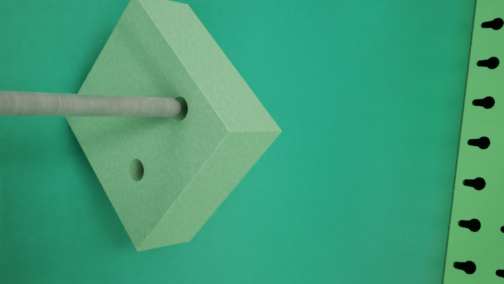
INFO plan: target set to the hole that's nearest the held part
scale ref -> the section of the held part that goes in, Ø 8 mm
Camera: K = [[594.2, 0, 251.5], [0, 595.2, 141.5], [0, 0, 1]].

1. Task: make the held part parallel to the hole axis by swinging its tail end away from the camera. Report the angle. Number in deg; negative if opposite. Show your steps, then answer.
If it were straight, the held part would be seen about 48° from end-on
It's seen about 39° from end-on
Its tail end leans 48 - 39 = 9° closer to the camera, so its leading end points farther from the camera
Final answer: +9
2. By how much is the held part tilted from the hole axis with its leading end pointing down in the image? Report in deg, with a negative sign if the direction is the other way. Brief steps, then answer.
Leading end at (176, 107)
50 mm back along its center line: (90, 105)
If it were straight, that would be at (76, 104)
The difference has a component of 0.6 px down in the image
At about 2.72 px/mm, that's 0.6 / 2.72 = 0.2 mm
Its tail end leans asin(0.2 / 50) = 0° that way
Final answer: 0
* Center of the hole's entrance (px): (179, 108)
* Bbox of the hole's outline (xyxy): [171, 96, 187, 120]
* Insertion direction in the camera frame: [0.65, -0.02, 0.76]
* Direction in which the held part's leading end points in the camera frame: [0.52, -0.03, 0.85]
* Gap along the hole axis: 2.3 mm
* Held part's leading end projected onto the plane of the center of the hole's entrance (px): (180, 107)
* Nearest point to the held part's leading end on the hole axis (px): (175, 108)
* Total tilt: 9 degrees
